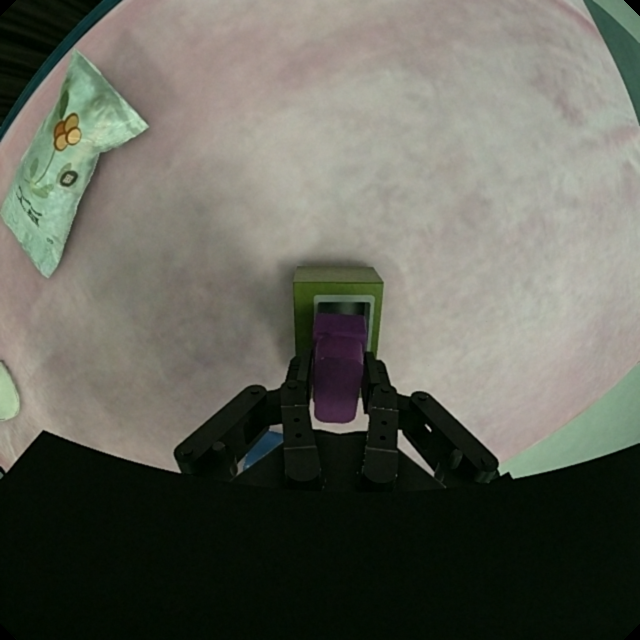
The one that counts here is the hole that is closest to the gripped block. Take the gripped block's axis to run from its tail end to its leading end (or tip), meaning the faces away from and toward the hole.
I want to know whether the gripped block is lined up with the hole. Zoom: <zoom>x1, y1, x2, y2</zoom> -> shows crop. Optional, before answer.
<zoom>250, 290, 410, 450</zoom>
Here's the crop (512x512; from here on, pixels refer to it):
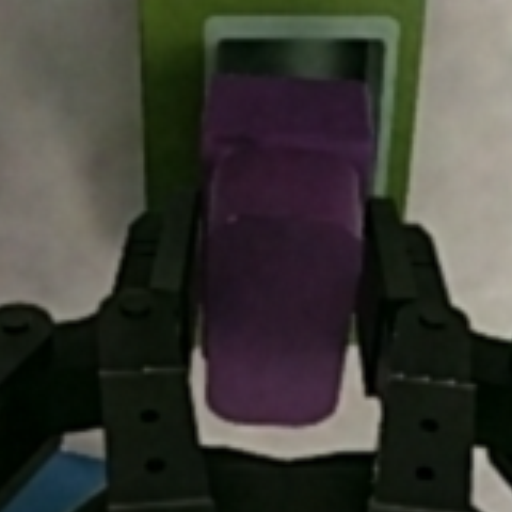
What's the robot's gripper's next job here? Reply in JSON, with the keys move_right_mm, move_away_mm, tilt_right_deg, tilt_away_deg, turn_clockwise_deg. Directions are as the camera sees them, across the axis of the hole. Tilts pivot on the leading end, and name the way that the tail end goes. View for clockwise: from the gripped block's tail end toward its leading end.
{"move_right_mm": 4.0, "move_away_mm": 0.0, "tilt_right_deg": 5, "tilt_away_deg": -9, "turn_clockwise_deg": -1}
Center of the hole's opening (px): [296, 181]
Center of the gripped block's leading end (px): [279, 201]
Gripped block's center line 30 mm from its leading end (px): [278, 305]
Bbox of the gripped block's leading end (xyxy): [205, 73, 368, 306]
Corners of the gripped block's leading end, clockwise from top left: [207, 73], [368, 80], [339, 306], [205, 301]
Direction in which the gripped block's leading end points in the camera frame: [0.05, -0.56, 0.82]
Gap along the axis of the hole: 8 mm
